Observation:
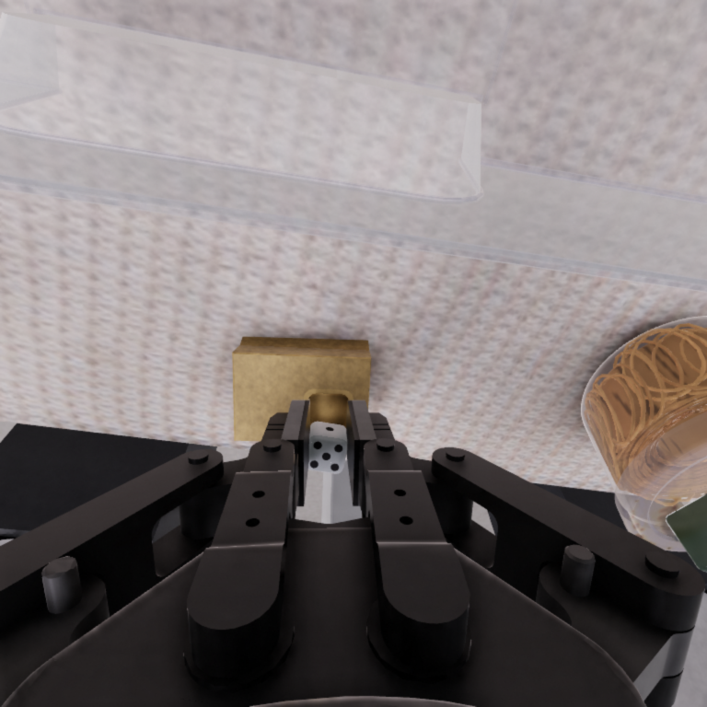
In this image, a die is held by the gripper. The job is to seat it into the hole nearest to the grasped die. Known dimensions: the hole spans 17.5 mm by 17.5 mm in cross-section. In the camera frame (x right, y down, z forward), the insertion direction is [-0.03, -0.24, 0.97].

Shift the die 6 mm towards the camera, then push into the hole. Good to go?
Not yet. Twist the die 8° counterclockwise, as seen from its rear end. Then make that move, and push it straight in.
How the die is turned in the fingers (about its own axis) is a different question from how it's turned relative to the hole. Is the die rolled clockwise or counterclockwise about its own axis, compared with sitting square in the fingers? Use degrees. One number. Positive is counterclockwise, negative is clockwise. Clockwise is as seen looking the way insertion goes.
-10
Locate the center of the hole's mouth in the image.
[328, 412]
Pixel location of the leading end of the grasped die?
[326, 438]
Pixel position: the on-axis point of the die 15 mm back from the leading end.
[326, 456]
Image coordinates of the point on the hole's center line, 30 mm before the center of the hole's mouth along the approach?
[325, 443]
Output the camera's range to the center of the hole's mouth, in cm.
18.3 cm
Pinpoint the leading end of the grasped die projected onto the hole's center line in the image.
[327, 425]
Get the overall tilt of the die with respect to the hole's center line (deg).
2°
